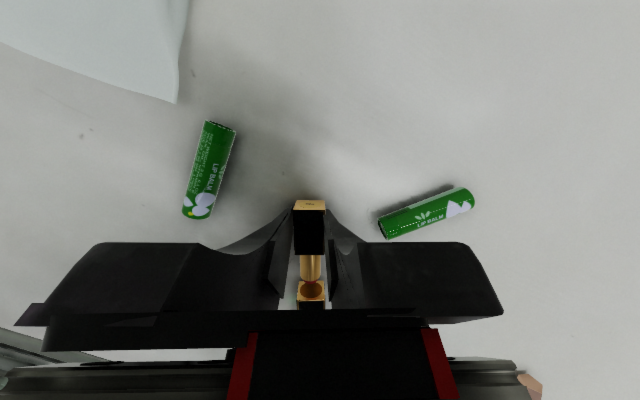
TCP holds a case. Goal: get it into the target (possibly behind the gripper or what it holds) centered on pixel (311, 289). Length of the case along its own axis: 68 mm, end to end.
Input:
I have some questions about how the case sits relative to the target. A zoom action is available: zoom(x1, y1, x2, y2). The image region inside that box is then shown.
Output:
zoom(250, 200, 380, 330)
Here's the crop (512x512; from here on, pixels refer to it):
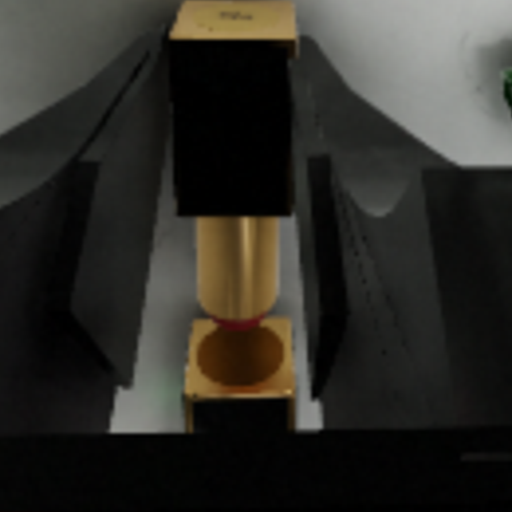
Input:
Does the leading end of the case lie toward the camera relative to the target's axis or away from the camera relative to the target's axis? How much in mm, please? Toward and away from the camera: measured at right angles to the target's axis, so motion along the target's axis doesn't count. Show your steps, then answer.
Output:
Leading end at (237, 312), target at (240, 352)
Gap along the axis ≈ 7.9 mm
Pushed straight in, it lands at (239, 342)
Its miss has a component of 10.2 px away from the camera
Scale that way ≈ 3.29 px/mm
Offset = 10.2 / 3.29 = 3.1 mm
Final answer: away, 3.1 mm
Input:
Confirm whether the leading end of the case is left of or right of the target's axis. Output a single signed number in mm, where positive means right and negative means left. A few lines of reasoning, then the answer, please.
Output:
Leading end at (237, 312), target at (240, 352)
Gap along the axis ≈ 7.9 mm
Pushed straight in, it lands at (239, 342)
Its miss has a component of 1.1 px left
Scale that way ≈ 4.57 px/mm
Offset = 1.1 / 4.57 = 0.2 mm
Final answer: -0.2
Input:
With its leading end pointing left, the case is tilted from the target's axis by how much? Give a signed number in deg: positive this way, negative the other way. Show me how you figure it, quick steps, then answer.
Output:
Leading end at (237, 312)
50 mm back along its center line: (236, 103)
If it were straight, that would be at (230, 99)
The difference has a component of 5.8 px right
At about 5.04 px/mm, that's 5.8 / 5.04 = 1.2 mm
Its back end leans asin(1.2 / 50) = 1° that way, so its leading end points left
Final answer: 1
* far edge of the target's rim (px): (239, 321)
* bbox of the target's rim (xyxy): [195, 322, 284, 387]
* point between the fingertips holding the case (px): (236, 25)
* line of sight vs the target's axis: 49 degrees
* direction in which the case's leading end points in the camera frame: [-0.01, 0.95, 0.30]
